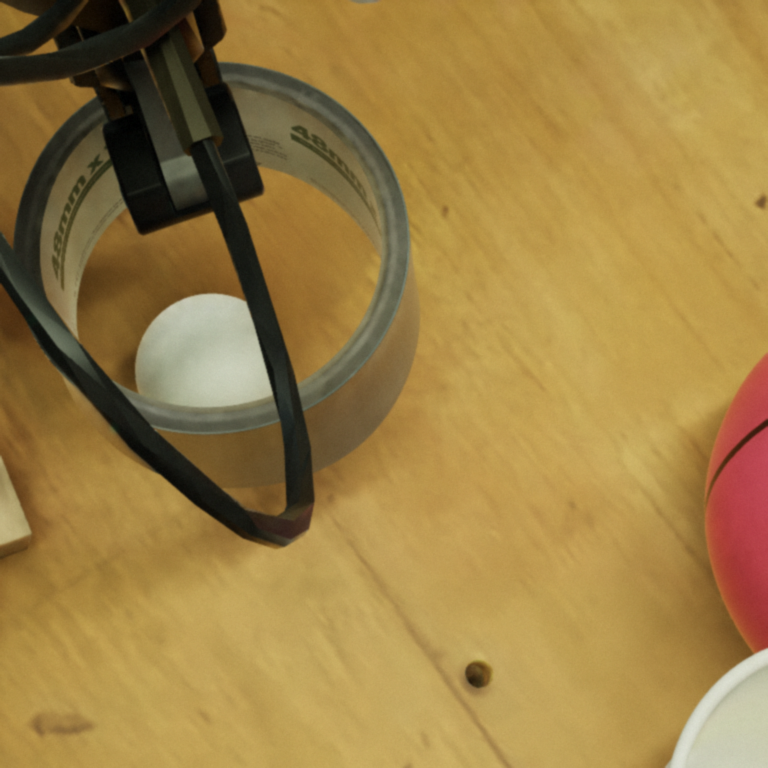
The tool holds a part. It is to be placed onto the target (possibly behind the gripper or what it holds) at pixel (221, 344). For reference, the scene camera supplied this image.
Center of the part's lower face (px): (233, 315)
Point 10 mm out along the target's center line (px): (226, 330)
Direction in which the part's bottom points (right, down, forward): [0.07, 0.29, 0.95]
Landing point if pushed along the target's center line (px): (222, 344)
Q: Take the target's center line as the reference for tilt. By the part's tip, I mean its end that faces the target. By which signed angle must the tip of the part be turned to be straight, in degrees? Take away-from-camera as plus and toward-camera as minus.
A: -7.0°
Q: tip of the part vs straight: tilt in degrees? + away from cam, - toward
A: +7.0°
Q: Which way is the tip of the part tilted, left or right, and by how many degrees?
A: Right, 12.9 degrees
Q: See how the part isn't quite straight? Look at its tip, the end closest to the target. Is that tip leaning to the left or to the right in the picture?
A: Right
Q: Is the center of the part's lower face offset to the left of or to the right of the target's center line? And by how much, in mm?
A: 0 mm
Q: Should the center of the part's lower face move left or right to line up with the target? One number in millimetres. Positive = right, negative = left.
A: 0
